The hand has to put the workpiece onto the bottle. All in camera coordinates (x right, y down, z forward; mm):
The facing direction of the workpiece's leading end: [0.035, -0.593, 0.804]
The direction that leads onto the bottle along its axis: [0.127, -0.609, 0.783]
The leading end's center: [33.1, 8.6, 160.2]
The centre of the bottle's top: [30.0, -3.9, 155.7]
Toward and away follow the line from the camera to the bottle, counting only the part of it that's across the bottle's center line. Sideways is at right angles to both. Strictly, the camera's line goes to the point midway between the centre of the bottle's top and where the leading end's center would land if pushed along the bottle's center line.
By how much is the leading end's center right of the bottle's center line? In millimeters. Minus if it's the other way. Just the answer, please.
1.7
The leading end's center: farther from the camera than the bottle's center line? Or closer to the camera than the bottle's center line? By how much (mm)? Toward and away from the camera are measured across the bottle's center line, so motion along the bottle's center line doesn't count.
13.0 mm farther
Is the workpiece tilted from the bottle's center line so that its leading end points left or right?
left
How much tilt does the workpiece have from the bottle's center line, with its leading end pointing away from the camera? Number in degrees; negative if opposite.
1
